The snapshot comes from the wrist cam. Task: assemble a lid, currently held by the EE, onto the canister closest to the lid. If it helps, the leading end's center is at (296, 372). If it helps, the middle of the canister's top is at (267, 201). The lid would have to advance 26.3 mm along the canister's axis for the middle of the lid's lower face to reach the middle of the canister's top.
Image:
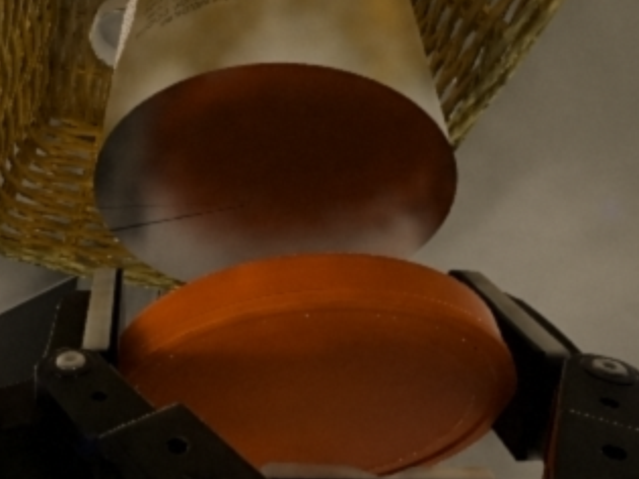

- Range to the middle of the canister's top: 14.6 cm
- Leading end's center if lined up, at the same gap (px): (270, 312)
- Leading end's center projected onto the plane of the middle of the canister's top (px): (290, 264)

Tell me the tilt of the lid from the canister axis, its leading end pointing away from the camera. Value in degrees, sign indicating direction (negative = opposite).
3

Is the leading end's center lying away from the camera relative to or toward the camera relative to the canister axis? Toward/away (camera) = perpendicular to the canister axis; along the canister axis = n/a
Away

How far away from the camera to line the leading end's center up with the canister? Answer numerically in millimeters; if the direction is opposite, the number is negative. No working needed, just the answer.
-23

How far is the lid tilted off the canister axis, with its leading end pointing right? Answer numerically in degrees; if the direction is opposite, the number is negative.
-7
